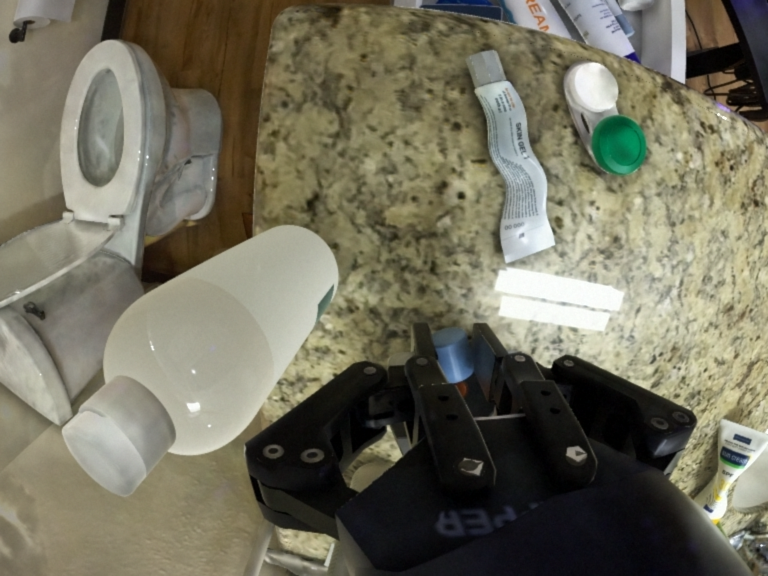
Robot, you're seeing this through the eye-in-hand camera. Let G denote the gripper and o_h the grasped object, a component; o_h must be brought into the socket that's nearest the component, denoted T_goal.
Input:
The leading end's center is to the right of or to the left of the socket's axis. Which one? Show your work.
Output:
Leading end at (454, 371), socket at (444, 392)
Gap along the axis ≈ 9.0 mm
Pushed straight in, it lands at (457, 386)
Its miss has a component of 14.4 px to the right
Scale that way ≈ 2.01 px/mm
Offset = 14.4 / 2.01 = 7.2 mm
=> Right

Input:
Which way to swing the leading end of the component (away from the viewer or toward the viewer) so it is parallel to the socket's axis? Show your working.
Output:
Leading end at (454, 371)
10 mm back along its center line: (449, 354)
If it were straight, that would be at (450, 354)
The difference has a component of 0.6 px away from the viewer
At about 1.05 px/mm, that's 0.6 / 1.05 = 0.6 mm
Its rear end leans asin(0.6 / 10) = 3° that way, so its leading end points toward the viewer
=> Away

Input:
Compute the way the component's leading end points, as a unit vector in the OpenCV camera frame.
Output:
[0.29, 0.92, 0.24]

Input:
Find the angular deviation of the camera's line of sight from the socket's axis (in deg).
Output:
54 degrees

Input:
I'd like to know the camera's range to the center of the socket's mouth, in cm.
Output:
18.2 cm

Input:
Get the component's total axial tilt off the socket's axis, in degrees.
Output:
3 degrees
